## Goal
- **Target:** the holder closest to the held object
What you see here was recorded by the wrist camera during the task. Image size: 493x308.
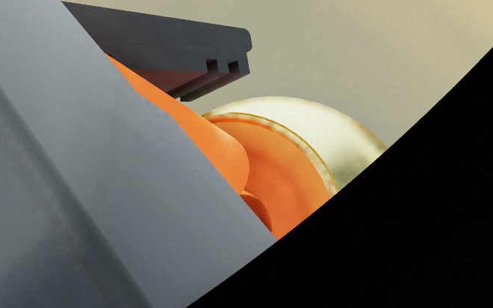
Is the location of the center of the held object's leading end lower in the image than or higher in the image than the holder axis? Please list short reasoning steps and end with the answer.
Leading end at (216, 172), holder at (227, 227)
Gap along the axis ≈ 1.9 mm
Pushed straight in, it lands at (218, 174)
Its miss has a component of 53.2 px toward the top of the picture
Scale that way ≈ 6.71 px/mm
Offset = 53.2 / 6.71 = 7.9 mm
Answer: Higher
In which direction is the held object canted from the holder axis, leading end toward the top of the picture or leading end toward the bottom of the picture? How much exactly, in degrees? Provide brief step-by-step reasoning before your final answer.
Leading end at (216, 172)
10 mm back along its center line: (187, 156)
If it were straight, that would be at (205, 164)
The difference has a component of 9.1 px toward the top of the picture
At about 7.11 px/mm, that's 9.1 / 7.11 = 1.3 mm
Its rear end leans asin(1.3 / 10) = 7° that way, so its leading end points toward the bottom of the picture
Answer: Down, 7°
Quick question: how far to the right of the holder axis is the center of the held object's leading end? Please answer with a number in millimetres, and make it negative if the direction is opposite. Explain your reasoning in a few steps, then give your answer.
Leading end at (216, 172), holder at (227, 227)
Gap along the axis ≈ 1.9 mm
Pushed straight in, it lands at (218, 174)
Its miss has a component of 8.4 px to the left
Scale that way ≈ 6.53 px/mm
Offset = 8.4 / 6.53 = 1.3 mm
Answer: -1.3
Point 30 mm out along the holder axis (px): (190, 212)
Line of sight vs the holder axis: 9°
